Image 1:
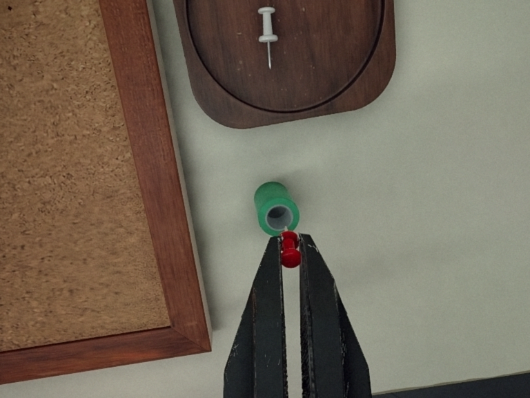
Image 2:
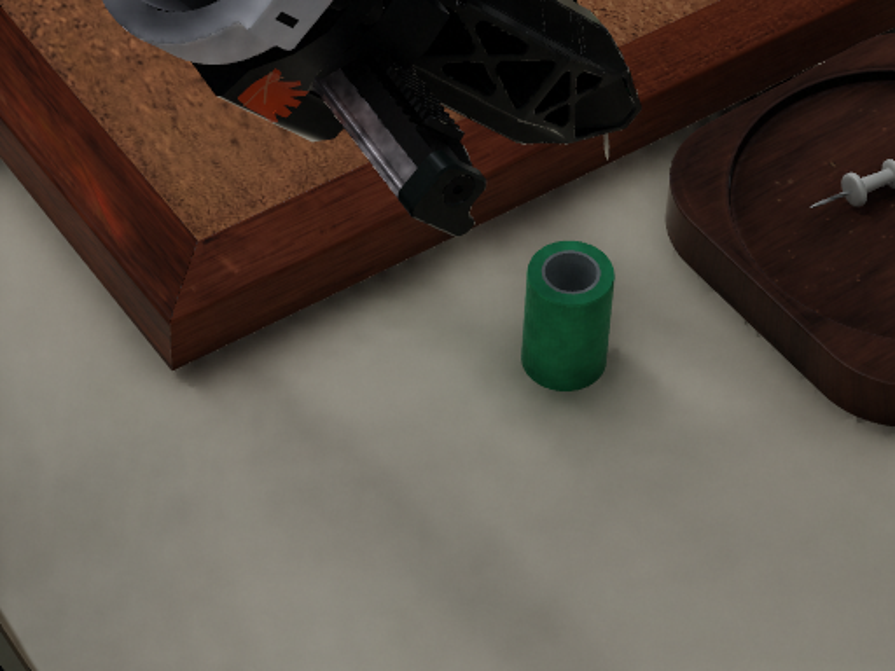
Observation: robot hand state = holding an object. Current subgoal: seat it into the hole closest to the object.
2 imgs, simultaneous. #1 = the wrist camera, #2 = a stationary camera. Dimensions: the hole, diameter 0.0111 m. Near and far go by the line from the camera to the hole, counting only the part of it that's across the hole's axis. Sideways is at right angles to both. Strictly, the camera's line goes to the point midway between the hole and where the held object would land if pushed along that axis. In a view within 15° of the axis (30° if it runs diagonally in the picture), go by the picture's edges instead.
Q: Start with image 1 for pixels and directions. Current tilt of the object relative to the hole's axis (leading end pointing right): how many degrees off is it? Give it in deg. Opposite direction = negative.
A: 6
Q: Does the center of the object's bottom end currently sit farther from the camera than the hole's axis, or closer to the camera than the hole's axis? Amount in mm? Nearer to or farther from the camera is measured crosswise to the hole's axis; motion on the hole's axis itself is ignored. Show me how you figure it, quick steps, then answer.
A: Image 1: leading end at (285, 225), hole at (279, 217)
Image 2: leading end at (607, 159), hole at (571, 272)
Let g be the gap along the axis, d the offset away from image 1's camera, and s the offset to the right in image 1
s ≈ 1.2 mm
In image 1 it looks 3.6 mm out along the axis: 0.37 g + 0.93 d - 0.01 s = 3.6
In image 2 it looks 23.8 mm out along the axis: 0.67 g - 0.59 d - 0.44 s = 23.8
Solving: g = 29.4 mm, d = -7.8 mm
Answer: 7.8 mm closer
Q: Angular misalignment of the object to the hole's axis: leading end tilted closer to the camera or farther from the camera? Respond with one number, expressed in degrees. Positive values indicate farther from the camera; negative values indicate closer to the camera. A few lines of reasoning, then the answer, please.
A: Leading end at (285, 225)
20 mm back along its center line: (290, 253)
If it were straight, that would be at (294, 248)
The difference has a component of 3.0 px farther from the camera
At about 2.83 px/mm, that's 3.0 / 2.83 = 1.1 mm
Its back end leans asin(1.1 / 20) = 3° that way, so its leading end points closer to the camera
Answer: -3
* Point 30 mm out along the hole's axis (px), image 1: (289, 245)
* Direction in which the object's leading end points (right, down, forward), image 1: [-0.02, -0.38, 0.92]
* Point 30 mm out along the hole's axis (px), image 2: (579, 174)
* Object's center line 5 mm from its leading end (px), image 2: (606, 142)
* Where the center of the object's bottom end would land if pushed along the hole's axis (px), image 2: (598, 255)
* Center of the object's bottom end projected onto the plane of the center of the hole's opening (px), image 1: (275, 201)
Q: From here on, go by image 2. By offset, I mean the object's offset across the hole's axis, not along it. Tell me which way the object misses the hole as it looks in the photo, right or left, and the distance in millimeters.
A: Right, 5.5 millimeters
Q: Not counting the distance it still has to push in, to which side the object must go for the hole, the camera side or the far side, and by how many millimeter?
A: To the camera side, 5.6 mm.
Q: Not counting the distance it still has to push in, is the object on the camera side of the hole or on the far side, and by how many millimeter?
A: On the far side, 5.6 mm.
